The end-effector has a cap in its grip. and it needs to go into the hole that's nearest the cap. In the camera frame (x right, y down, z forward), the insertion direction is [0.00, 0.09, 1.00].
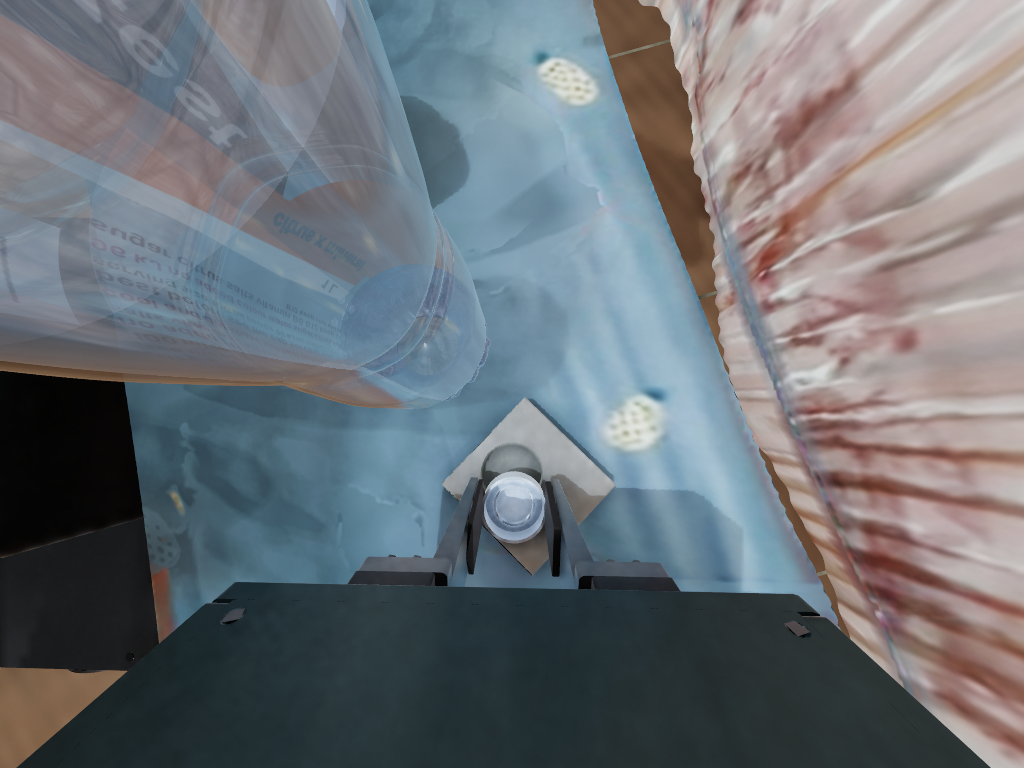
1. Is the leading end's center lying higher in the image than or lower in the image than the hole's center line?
Lower
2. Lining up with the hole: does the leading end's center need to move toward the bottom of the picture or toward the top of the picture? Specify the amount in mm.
14.0 mm up
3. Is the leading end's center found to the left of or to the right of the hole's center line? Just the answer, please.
Right
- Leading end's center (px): (514,501)
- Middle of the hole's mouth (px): (511,474)
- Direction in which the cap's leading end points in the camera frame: [0.01, 0.03, 1.00]
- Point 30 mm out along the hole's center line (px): (511,486)
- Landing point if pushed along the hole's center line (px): (514,499)
